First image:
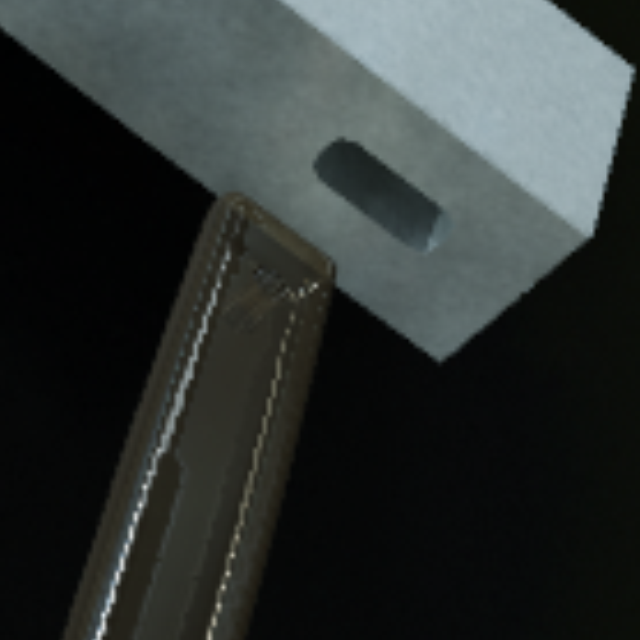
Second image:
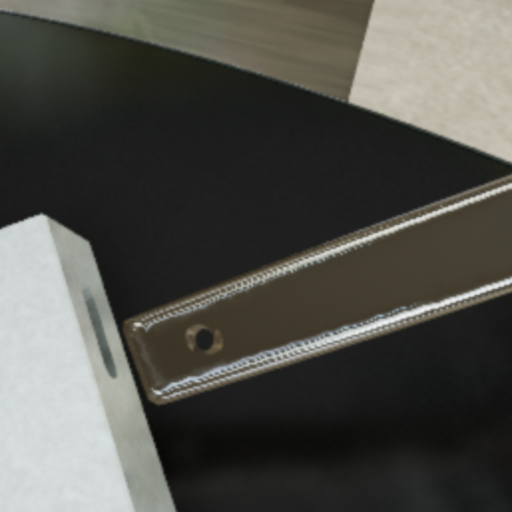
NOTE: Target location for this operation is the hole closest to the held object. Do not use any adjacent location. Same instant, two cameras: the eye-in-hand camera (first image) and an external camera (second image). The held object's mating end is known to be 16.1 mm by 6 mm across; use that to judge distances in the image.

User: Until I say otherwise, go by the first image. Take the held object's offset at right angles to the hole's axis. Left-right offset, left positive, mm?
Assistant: 9.4 mm
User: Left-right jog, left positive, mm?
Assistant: -9.4 mm
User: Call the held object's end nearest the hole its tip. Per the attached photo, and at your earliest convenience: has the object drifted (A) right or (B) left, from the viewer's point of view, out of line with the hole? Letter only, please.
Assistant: B
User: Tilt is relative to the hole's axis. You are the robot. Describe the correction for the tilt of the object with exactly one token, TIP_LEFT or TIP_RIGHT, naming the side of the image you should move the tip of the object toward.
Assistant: TIP_RIGHT
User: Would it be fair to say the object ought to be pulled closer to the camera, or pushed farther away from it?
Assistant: pulled
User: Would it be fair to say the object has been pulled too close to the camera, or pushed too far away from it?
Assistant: pushed
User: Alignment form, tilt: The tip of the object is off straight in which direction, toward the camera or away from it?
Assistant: The tip is off straight by 6° away from the camera.
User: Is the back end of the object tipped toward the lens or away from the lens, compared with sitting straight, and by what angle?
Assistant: Toward the lens, 6°
